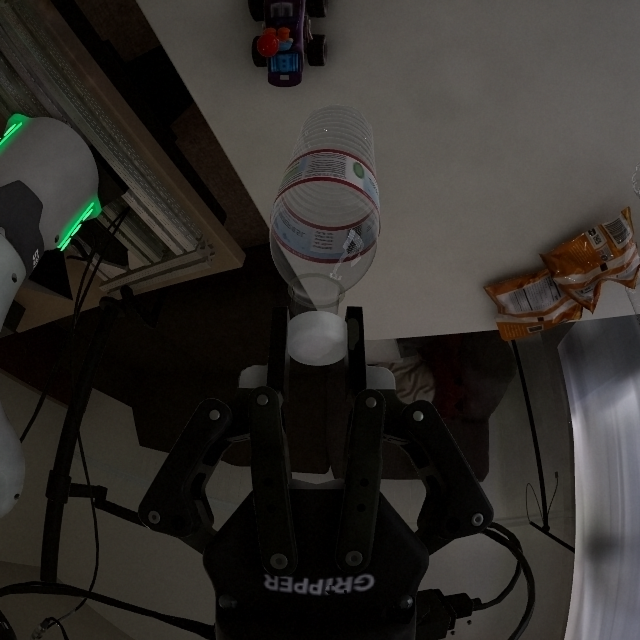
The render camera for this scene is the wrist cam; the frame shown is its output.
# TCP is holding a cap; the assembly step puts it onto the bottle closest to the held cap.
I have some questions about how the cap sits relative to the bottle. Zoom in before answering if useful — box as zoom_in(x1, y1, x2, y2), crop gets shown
zoom_in(270, 270, 390, 390)
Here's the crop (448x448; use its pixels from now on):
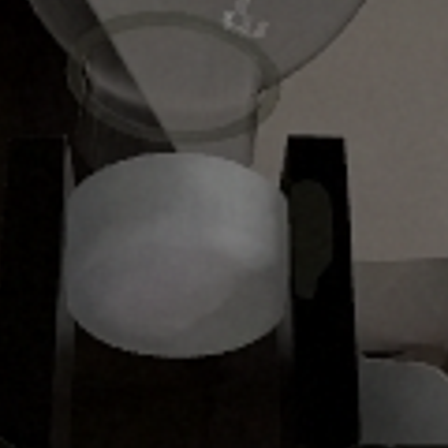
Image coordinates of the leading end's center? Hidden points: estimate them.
(177, 223)
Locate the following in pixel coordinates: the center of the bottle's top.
(164, 149)
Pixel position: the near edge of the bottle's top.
(170, 96)
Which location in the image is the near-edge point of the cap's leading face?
(186, 150)
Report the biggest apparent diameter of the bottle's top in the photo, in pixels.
180 px
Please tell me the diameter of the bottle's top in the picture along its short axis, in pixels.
99 px
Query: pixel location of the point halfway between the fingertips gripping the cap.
(178, 182)
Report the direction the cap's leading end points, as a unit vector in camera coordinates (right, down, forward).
[0.01, -0.79, 0.61]
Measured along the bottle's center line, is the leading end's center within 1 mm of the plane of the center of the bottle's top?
no
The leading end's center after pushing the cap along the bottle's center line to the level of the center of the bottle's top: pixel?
(185, 163)
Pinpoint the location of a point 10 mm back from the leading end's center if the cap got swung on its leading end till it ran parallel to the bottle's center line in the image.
(169, 296)
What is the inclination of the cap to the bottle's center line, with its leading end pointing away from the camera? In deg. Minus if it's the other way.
7
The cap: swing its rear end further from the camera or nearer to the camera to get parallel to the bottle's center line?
further
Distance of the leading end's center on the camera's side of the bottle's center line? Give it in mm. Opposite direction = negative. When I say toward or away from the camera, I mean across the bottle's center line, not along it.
-2.7
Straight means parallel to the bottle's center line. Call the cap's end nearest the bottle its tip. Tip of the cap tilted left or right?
Left
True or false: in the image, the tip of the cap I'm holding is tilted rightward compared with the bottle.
False
